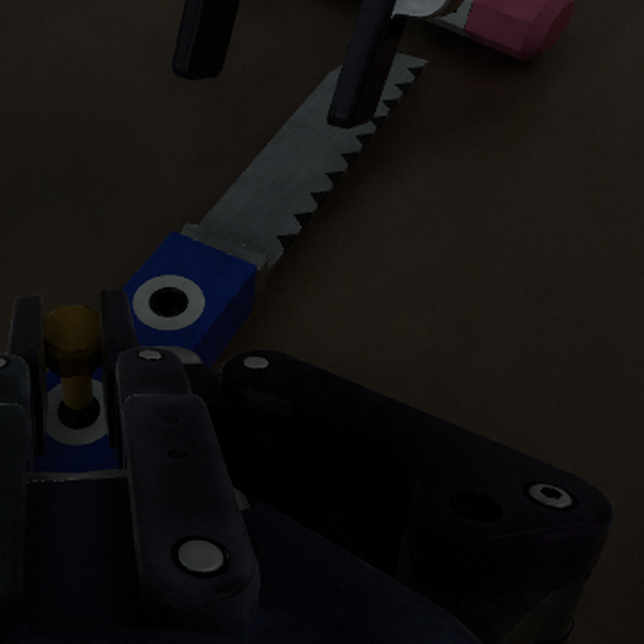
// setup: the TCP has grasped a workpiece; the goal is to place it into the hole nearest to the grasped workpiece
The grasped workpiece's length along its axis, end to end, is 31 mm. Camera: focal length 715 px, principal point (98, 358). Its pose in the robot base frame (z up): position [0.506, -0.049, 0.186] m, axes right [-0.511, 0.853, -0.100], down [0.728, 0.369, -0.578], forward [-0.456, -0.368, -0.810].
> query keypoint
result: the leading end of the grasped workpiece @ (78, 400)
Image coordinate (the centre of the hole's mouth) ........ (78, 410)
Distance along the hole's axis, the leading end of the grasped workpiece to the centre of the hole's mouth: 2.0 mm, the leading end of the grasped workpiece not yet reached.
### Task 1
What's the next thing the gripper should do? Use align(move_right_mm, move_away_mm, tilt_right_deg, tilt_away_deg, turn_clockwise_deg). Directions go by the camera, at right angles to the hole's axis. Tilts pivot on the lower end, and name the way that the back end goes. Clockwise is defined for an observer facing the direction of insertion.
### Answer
align(-0.4, -1.7, -5, 0, 0)

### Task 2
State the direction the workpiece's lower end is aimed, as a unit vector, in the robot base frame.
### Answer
[0.06, -0.06, -1.00]

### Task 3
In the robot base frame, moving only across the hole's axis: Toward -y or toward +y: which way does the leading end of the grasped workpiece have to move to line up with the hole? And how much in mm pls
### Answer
0.9 mm +y

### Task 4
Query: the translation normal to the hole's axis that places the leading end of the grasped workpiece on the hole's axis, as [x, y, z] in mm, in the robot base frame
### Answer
[1.6, 0.9, 0.0]

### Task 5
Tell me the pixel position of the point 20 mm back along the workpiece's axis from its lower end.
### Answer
(74, 355)

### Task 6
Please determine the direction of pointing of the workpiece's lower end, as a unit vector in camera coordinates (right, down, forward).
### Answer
[0.02, 0.60, 0.80]

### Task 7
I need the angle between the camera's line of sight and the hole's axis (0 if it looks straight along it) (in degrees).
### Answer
32

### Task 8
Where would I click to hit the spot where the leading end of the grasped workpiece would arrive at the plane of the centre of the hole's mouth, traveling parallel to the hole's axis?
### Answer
(79, 404)

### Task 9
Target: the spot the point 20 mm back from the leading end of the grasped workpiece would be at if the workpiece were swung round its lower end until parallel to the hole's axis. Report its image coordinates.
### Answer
(68, 357)

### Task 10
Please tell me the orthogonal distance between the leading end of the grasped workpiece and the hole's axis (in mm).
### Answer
1.8
